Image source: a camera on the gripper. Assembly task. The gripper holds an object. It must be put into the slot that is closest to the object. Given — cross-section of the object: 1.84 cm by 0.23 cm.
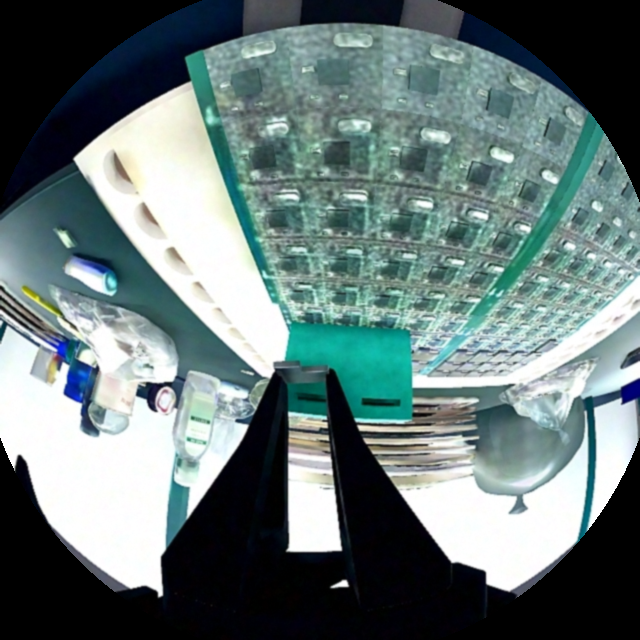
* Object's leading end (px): [305, 380]
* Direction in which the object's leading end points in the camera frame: [0.02, 0.51, 0.86]
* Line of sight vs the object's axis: 16.4°
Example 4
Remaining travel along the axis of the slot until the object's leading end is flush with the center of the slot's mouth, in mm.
Unclear from nearly end-on: probably 20 to 33 mm. A look from the side would settle it.
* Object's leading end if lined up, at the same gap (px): [309, 388]
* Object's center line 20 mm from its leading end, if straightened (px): [298, 365]
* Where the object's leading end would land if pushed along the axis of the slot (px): [310, 391]
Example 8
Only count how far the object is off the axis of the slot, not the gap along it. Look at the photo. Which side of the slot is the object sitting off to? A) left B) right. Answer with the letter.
A
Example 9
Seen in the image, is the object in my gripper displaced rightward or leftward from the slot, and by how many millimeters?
Leftward, 1 mm
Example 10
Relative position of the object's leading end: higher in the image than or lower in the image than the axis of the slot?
Higher
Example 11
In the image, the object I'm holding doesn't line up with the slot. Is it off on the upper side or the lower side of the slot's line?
upper
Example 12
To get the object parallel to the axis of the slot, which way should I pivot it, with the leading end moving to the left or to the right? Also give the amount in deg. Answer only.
Right, 1.8°
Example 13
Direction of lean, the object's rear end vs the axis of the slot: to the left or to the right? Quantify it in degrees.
Right, 1.8°
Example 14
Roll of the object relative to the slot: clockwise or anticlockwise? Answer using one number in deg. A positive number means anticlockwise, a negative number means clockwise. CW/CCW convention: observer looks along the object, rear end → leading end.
9.4
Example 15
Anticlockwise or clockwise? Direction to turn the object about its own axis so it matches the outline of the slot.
Clockwise
